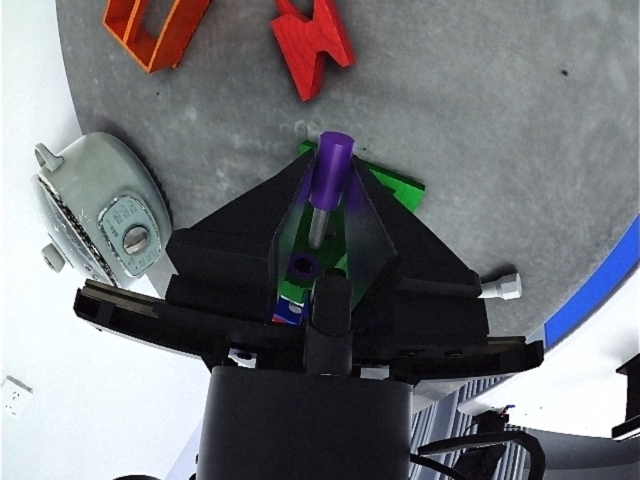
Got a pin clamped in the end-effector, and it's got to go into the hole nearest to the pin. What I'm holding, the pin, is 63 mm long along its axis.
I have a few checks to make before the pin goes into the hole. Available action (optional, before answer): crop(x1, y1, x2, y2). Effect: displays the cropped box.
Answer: crop(240, 190, 350, 300)
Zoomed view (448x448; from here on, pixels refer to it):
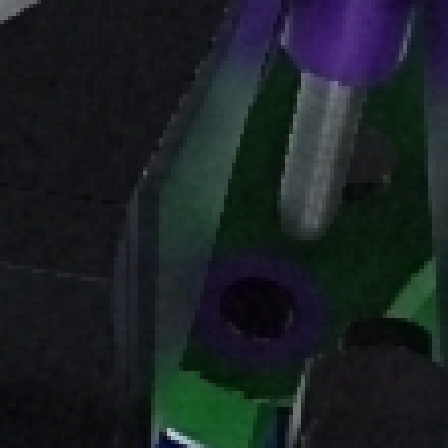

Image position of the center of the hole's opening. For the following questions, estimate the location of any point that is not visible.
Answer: [258, 308]

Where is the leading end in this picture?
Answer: [303, 227]

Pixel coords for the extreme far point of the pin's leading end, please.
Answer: [306, 211]

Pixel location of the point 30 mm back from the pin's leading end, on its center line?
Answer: [343, 44]

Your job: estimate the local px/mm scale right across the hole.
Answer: 7.8

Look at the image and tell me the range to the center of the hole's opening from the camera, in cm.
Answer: 14.5 cm

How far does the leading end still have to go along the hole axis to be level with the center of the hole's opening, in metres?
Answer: 0.002 m

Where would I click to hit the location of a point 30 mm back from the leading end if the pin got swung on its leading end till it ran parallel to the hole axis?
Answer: [340, 55]

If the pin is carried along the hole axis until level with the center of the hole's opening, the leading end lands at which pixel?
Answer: [301, 237]

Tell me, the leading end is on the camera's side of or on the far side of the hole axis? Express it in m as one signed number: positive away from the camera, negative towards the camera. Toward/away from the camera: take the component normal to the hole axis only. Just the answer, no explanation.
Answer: 0.014

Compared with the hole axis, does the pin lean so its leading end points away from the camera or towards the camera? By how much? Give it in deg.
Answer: towards, 5°

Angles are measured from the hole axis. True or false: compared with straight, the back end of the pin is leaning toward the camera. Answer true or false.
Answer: false
